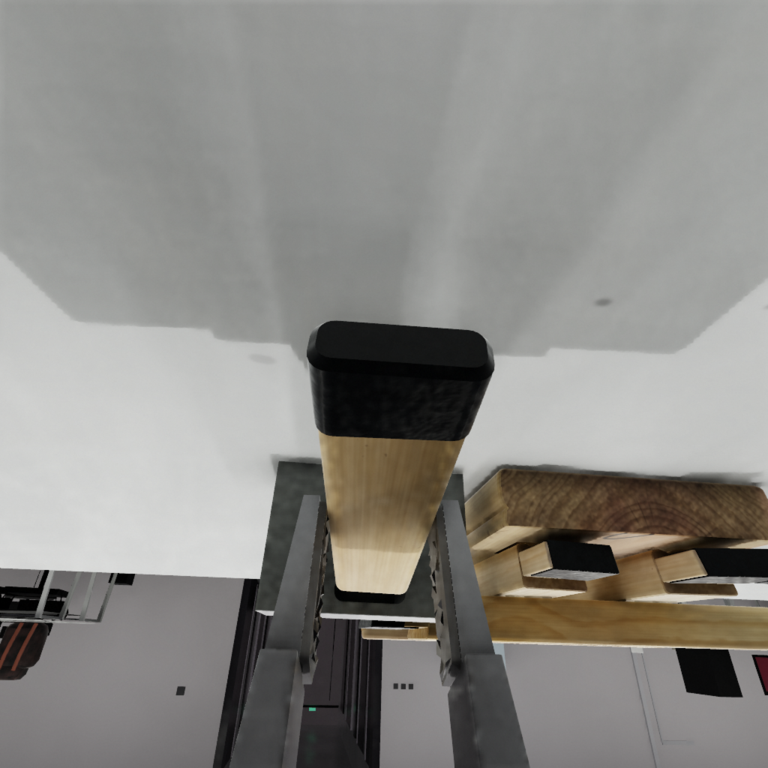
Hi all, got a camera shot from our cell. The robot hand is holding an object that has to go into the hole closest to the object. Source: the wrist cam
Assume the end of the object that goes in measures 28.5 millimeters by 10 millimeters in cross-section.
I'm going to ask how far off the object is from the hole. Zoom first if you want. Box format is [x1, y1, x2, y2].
[320, 470, 480, 630]
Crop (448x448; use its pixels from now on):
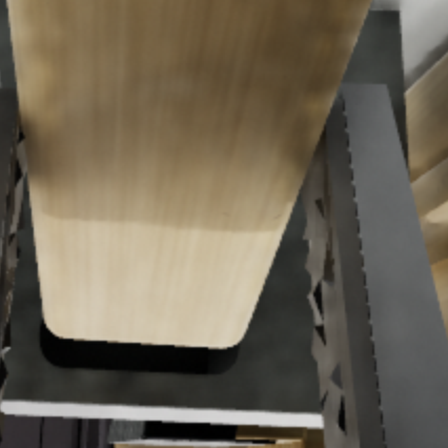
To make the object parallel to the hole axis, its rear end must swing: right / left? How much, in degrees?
right, 3 degrees
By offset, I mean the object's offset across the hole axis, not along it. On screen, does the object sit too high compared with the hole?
Yes
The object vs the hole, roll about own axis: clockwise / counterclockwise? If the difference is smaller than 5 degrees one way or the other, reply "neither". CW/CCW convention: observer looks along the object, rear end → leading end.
neither
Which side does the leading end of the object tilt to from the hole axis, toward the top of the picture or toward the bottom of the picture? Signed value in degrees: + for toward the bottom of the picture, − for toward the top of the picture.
8
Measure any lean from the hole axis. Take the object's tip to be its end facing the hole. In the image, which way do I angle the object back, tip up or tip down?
Tip up
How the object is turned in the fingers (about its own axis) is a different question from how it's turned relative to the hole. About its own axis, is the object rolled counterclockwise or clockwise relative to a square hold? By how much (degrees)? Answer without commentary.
clockwise, 2 degrees
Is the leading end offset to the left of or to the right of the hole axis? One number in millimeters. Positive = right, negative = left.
-0.3
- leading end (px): (145, 308)
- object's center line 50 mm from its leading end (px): (161, 186)
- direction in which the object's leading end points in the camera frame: [-0.05, 0.61, 0.79]
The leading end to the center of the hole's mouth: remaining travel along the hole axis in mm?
Can't tell exactly when looking along the axis: probably 5 to 26 mm. A side view would settle it.
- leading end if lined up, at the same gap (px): (147, 321)
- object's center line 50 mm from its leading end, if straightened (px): (189, 253)
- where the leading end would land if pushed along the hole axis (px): (138, 317)
